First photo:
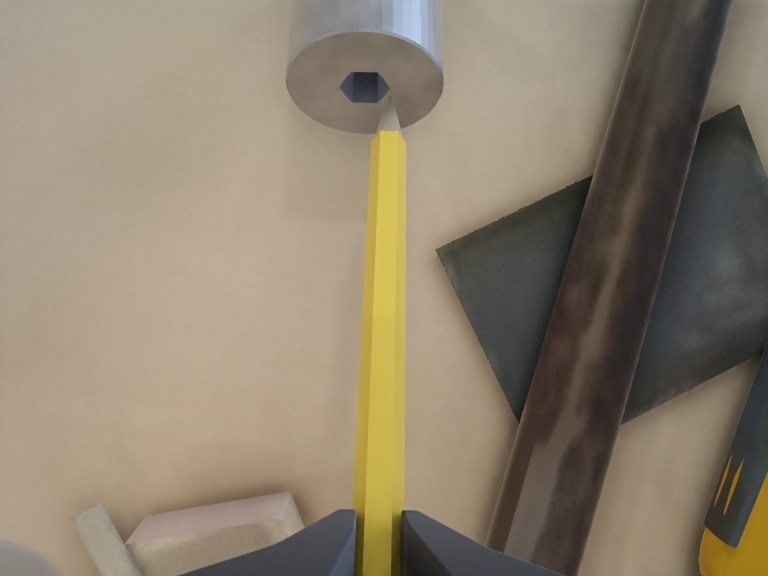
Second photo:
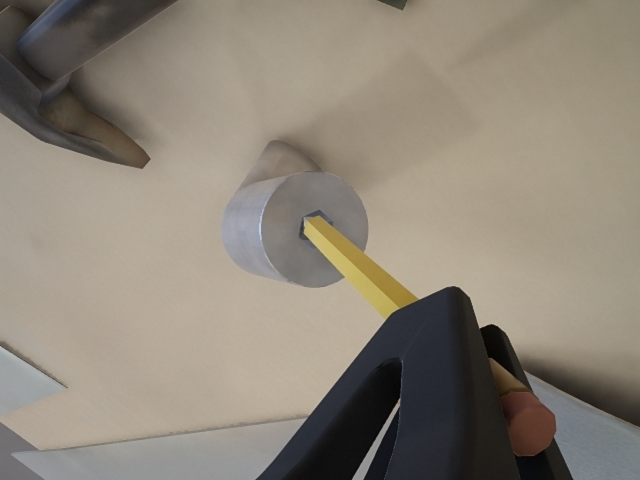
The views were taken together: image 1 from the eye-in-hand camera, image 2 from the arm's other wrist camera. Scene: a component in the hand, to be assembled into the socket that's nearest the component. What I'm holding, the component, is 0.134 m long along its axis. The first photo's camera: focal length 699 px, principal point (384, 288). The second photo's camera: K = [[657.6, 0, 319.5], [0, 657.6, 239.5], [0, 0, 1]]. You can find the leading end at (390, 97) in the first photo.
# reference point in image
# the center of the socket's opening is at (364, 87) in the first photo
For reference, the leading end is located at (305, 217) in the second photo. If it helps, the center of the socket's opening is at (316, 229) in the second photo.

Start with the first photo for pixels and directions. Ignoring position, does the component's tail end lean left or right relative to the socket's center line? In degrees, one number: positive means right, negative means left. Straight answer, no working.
-1
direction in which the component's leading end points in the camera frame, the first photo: [0.02, -0.79, 0.61]
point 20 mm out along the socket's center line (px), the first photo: (362, 159)
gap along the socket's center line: 0.28 cm
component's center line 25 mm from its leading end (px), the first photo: (387, 170)
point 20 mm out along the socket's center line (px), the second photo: (341, 229)
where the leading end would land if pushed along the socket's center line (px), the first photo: (390, 87)
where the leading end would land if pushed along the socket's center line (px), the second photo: (301, 218)
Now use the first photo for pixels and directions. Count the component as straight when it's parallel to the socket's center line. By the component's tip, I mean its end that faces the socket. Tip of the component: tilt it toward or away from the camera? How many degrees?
Toward, 14°
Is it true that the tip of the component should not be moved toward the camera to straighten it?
No
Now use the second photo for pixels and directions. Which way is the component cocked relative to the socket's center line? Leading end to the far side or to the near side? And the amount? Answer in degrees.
9° to the far side
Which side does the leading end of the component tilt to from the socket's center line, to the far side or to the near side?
far side
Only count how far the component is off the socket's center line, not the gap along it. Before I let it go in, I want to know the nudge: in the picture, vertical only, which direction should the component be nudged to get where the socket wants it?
Down
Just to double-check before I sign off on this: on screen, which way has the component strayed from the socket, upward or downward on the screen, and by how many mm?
Upward, 3.6 mm
